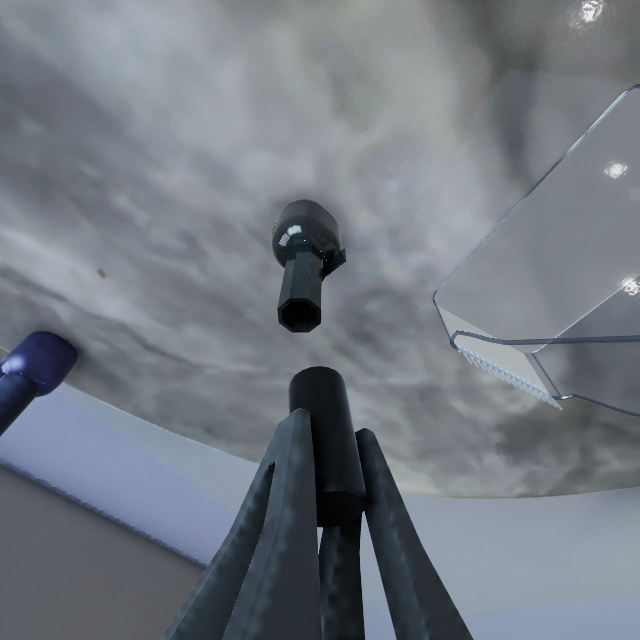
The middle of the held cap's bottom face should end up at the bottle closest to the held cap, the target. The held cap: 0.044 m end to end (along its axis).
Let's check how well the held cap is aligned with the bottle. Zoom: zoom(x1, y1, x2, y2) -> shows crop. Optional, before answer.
zoom(130, 210, 450, 530)
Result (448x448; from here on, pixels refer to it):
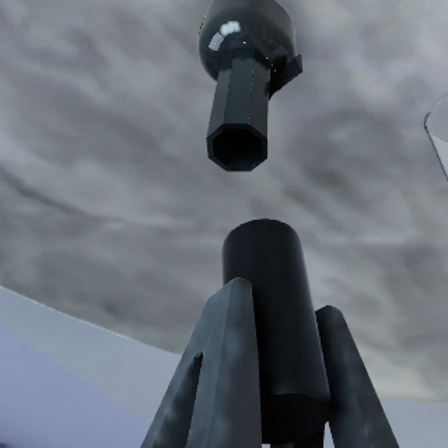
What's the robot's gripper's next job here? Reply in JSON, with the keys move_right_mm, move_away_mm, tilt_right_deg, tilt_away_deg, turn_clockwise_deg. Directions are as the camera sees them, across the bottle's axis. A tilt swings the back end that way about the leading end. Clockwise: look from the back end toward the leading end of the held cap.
{"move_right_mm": -7.8, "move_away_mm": -22.4, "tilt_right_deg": -6, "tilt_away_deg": 5, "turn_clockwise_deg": 0}
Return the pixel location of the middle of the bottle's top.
[237, 148]
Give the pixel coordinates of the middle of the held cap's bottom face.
[261, 249]
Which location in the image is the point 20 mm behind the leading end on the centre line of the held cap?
[269, 312]
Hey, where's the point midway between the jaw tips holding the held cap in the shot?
[275, 299]
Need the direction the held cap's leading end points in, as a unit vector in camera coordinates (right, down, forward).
[-0.10, -0.55, 0.83]
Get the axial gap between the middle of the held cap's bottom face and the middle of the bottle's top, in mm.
12.2
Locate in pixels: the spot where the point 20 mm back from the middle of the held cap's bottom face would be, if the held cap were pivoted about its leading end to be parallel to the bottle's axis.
[259, 317]
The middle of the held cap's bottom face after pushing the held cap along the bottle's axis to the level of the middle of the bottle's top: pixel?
[262, 215]
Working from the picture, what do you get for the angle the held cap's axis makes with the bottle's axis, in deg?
8
